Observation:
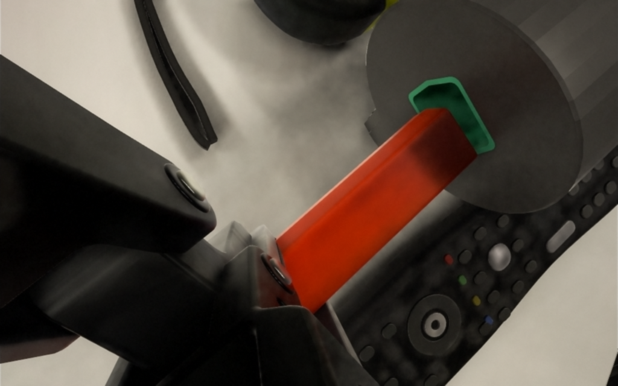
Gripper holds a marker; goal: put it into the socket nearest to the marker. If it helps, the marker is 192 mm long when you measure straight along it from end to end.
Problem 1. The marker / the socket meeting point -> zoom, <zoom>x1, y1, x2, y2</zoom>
<zoom>230, 10, 540, 320</zoom>
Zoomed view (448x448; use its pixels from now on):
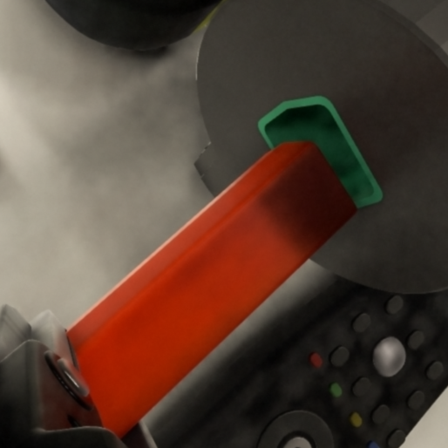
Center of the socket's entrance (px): (315,158)
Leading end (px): (309,181)
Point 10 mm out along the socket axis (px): (281,185)
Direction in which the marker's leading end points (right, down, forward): [0.74, -0.64, 0.19]
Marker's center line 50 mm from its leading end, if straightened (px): (125,333)
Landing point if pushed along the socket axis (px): (325,167)

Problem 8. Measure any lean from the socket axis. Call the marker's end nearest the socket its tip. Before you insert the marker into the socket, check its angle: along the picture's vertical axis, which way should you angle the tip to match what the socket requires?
Down

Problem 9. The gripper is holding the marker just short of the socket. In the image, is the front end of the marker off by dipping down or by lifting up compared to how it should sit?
up
